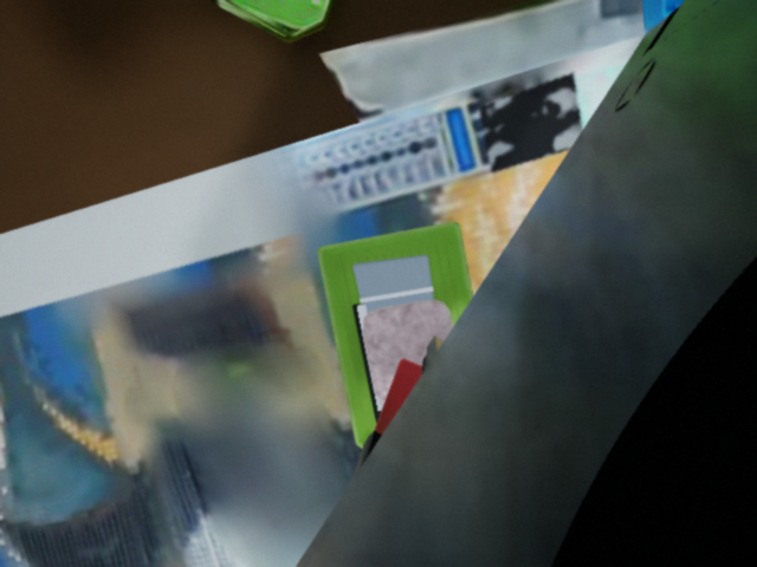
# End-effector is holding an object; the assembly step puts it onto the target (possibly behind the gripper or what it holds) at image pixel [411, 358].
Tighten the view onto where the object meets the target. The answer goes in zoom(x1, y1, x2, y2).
zoom(360, 260, 630, 530)
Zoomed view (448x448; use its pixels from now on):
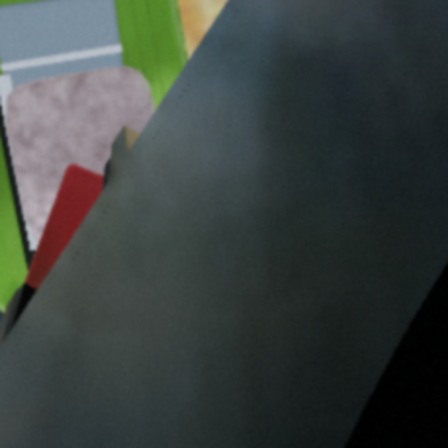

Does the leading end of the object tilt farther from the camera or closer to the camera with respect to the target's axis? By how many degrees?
1 degree farther

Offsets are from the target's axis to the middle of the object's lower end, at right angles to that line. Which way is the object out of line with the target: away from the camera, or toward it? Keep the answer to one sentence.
It is out of line away from the camera.

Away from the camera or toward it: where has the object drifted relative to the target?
Away from it
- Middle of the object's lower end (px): (113, 249)
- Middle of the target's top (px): (85, 163)
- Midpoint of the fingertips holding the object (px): (125, 257)
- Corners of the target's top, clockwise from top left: (3, 96), (141, 74), (168, 229), (33, 246)
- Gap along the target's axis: 34.8 mm
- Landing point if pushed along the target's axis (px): (121, 179)
